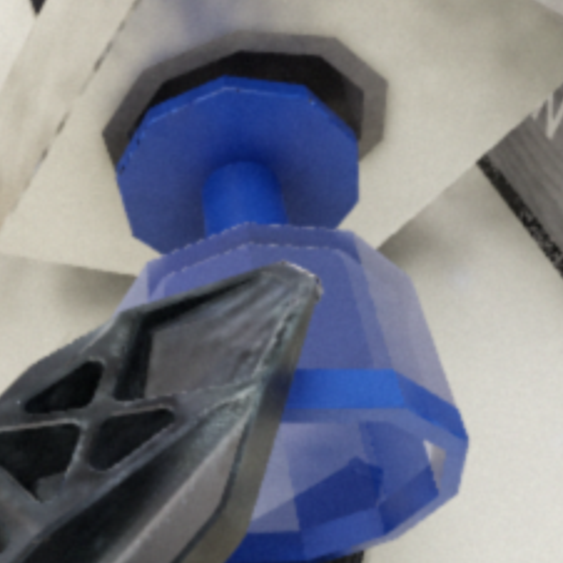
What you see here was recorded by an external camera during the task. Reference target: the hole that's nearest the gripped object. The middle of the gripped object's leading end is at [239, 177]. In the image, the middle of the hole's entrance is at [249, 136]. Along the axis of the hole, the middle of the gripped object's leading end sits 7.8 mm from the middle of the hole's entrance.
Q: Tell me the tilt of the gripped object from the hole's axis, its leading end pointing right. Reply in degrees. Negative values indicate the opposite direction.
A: 2

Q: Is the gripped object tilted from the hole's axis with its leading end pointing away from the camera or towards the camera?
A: Away

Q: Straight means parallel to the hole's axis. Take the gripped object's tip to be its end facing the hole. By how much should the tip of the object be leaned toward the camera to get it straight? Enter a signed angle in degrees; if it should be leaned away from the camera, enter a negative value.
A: 14°

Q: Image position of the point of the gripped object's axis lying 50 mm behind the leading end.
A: [277, 413]

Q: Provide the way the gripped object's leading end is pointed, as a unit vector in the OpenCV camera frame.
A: [-0.19, -0.58, 0.79]

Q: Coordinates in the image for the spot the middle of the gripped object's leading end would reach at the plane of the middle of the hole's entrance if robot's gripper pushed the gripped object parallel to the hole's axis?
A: [232, 143]

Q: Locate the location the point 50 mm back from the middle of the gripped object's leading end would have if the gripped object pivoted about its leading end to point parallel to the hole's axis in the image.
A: [298, 445]

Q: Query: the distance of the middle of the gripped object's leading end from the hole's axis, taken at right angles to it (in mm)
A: 3.5 mm
